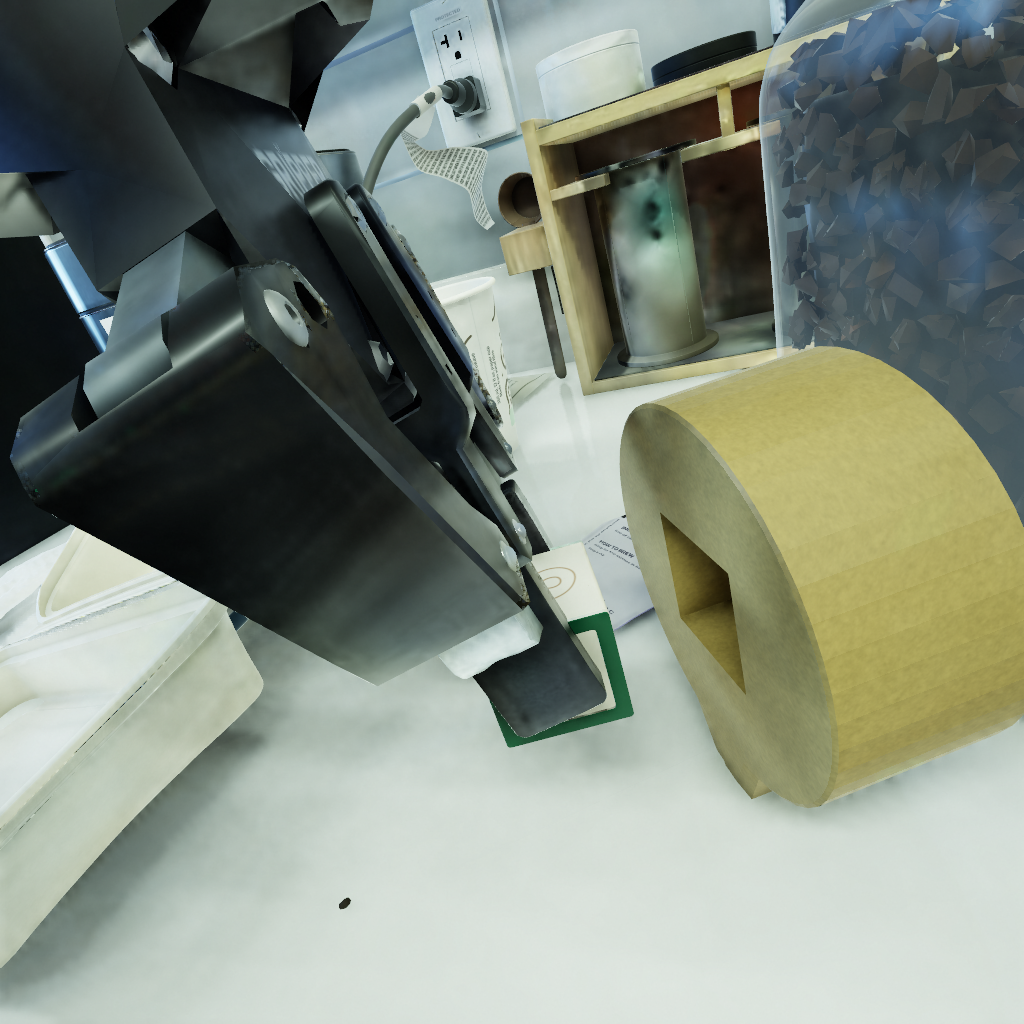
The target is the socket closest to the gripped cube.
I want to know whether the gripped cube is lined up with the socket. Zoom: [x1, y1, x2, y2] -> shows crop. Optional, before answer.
[460, 400, 840, 780]
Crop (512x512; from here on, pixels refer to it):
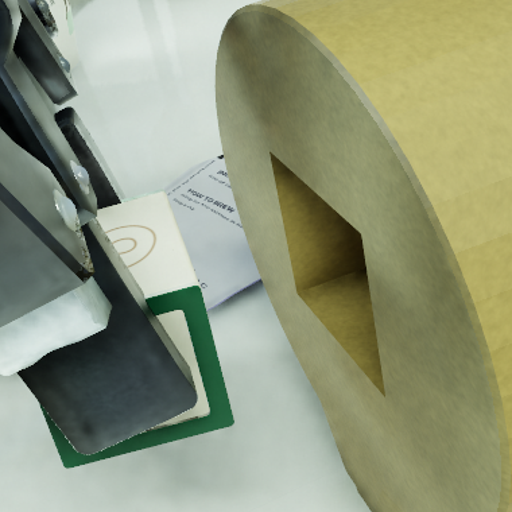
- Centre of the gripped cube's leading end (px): (198, 301)
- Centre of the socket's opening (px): (324, 267)
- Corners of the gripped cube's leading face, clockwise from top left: (164, 187), (200, 284), (235, 425), (197, 314)
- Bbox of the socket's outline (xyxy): [269, 150, 385, 398]
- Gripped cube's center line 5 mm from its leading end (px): (170, 308)
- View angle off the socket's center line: 73°
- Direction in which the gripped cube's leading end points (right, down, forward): [0.96, -0.27, -0.05]
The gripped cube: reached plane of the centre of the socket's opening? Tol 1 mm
No
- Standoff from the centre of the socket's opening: 23.8 mm
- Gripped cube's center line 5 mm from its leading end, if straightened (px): (171, 310)
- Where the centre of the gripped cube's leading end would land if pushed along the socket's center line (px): (324, 254)
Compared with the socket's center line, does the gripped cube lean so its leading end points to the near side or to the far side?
Near side
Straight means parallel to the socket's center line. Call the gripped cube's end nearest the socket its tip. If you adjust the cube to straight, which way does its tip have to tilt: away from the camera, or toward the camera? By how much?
Away from the camera, 7 degrees
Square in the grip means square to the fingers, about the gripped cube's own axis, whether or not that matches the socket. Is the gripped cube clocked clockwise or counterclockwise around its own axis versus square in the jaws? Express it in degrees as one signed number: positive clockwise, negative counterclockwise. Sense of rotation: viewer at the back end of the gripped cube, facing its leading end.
+1
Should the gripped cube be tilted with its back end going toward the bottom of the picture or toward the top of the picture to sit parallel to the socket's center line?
Down
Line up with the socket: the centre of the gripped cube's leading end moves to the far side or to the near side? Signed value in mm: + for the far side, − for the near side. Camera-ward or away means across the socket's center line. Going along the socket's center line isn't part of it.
+2.9
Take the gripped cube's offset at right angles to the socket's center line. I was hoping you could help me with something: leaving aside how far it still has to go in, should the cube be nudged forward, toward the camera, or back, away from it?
back
